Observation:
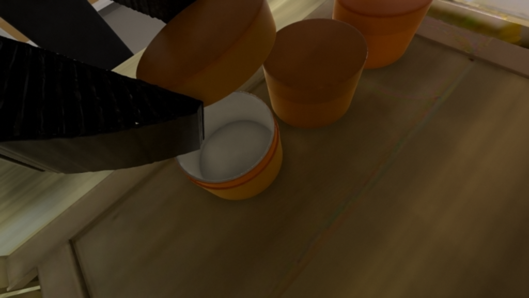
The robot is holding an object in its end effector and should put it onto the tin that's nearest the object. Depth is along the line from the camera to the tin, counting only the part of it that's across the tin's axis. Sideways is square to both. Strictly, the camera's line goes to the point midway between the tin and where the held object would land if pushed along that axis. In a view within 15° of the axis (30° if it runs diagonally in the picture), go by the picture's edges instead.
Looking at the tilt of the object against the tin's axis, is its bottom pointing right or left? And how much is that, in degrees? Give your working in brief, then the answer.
Bottom at (213, 57)
10 mm back along its center line: (195, 32)
If it were straight, that would be at (201, 32)
The difference has a component of 5.4 px left
At about 2.92 px/mm, that's 5.4 / 2.92 = 1.8 mm
Its upper end leans asin(1.8 / 10) = 10° that way, so its bottom points right
Answer: right, 10°
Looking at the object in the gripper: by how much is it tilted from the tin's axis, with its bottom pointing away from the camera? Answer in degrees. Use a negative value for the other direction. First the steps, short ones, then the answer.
If it were straight, the object would be seen about 56° from end-on
It's seen about 65° from end-on
Its upper end leans 65 - 56 = 9° away from the camera, so its bottom points towards the camera
Answer: -9
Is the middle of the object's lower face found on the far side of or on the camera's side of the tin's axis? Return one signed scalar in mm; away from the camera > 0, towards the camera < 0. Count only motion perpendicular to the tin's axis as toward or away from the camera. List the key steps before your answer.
Bottom at (213, 57), tin at (222, 131)
Gap along the axis ≈ 25.6 mm
Pushed straight on, it lands at (232, 100)
Its miss has a component of 22.1 px away from the camera
Scale that way ≈ 1.62 px/mm
Offset = 22.1 / 1.62 = 13.6 mm
Answer: 13.6
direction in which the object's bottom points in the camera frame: [0.39, 0.46, 0.79]
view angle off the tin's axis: 38°
